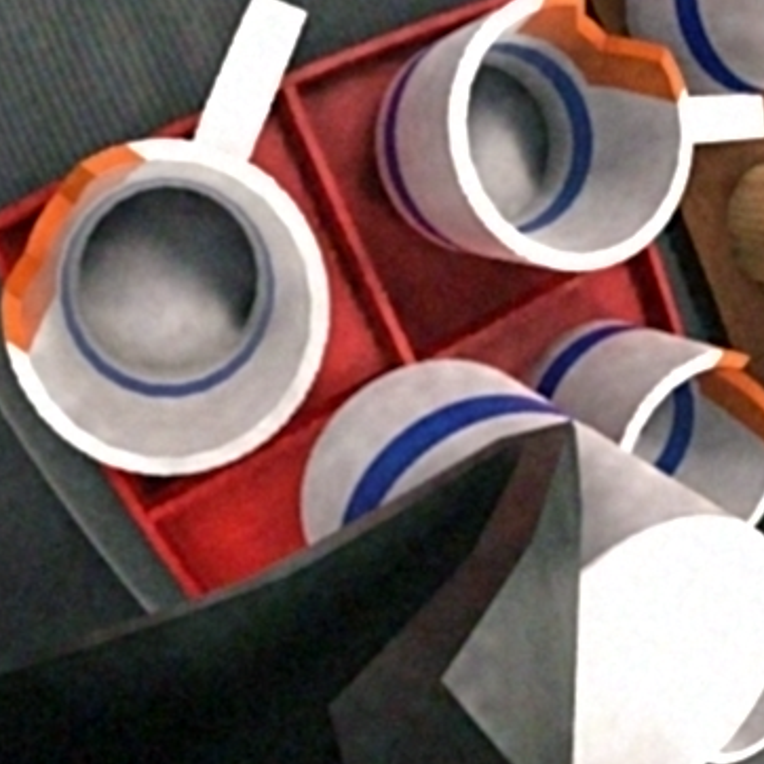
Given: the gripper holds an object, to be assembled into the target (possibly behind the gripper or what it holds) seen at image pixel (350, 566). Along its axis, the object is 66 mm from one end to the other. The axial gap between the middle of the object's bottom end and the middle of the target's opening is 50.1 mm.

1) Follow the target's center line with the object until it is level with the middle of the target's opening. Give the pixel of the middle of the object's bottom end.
(366, 419)

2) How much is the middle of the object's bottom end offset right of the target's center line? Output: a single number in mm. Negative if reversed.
+7.0

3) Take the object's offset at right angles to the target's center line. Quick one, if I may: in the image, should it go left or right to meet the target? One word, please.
left

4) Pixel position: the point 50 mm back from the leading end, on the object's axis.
(579, 626)

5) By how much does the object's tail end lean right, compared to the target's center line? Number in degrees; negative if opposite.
+1

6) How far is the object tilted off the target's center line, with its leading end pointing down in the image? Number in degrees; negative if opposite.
0

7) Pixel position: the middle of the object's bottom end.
(437, 494)

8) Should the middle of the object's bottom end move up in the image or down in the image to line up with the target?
Down

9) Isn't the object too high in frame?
Yes

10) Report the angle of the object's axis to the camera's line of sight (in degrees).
31°
